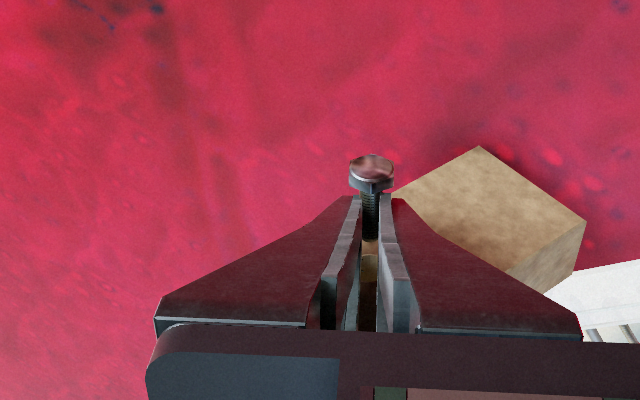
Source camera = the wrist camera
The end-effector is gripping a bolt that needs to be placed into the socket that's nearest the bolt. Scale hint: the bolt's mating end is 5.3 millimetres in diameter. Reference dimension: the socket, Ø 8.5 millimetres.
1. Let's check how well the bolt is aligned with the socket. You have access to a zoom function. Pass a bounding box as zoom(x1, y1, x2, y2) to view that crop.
zoom(280, 140, 470, 330)
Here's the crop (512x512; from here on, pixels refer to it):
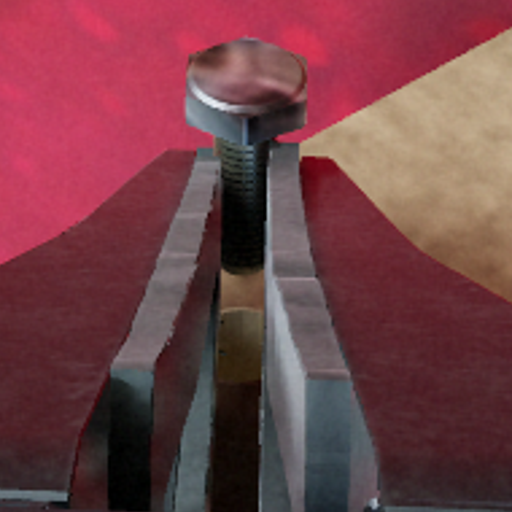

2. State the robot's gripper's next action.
Swing the bolt's tail end 4 deg closer to the camera, pivoting on its leading end. Shift the bolt 2.5 mm closer to the camera. Then push it straight in.
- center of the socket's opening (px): [241, 345]
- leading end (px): [242, 259]
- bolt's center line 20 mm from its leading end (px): [246, 75]
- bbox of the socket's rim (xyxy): [193, 310, 289, 381]
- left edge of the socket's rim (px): [193, 345]
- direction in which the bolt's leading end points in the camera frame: [0.02, 0.78, 0.63]
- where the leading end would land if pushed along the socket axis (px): [242, 324]
